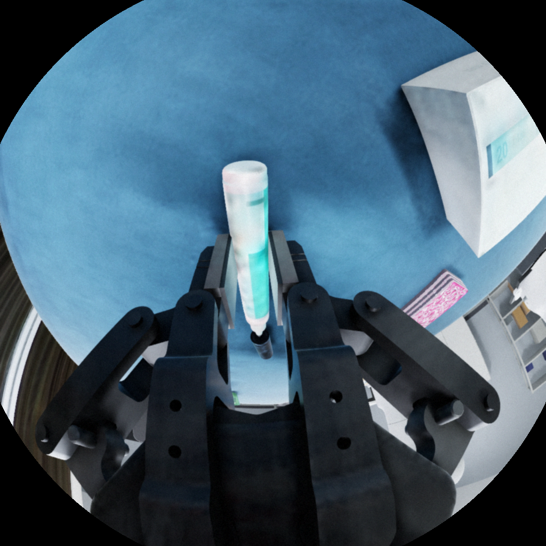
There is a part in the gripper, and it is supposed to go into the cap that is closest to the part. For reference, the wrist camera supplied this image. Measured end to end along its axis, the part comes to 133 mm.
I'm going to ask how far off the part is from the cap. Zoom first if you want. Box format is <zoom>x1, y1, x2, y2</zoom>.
<zoom>200, 300, 300, 400</zoom>
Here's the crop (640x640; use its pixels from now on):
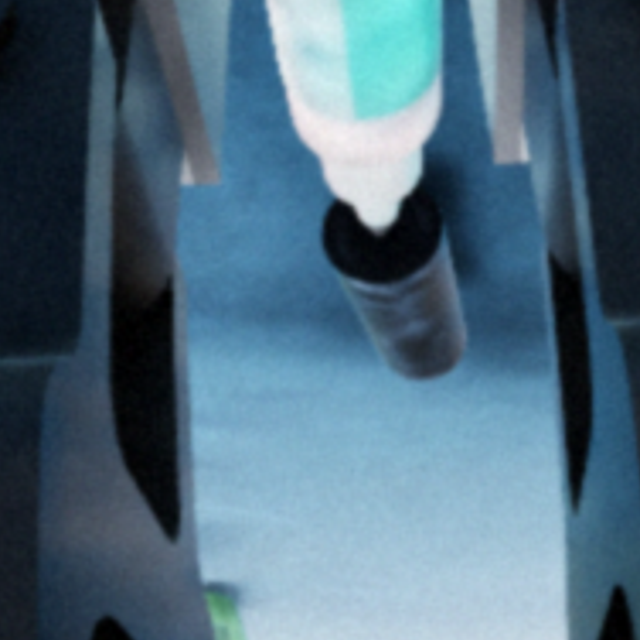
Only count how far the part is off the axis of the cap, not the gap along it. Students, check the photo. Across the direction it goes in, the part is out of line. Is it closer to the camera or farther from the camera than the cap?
Closer
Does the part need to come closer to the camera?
No.
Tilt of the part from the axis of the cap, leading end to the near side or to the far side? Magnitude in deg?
far side, 2°
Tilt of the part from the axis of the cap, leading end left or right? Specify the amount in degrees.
left, 6°
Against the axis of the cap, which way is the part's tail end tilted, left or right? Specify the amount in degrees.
right, 6°
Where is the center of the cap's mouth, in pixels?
[381, 228]
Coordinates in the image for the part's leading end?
[380, 228]
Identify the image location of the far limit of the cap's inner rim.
[367, 190]
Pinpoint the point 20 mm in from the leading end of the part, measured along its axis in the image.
[371, 155]
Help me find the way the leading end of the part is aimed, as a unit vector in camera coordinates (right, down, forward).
[-0.01, 0.68, 0.74]
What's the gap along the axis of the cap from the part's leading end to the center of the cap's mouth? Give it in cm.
0.46 cm
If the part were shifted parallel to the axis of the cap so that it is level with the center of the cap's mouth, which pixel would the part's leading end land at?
[385, 243]
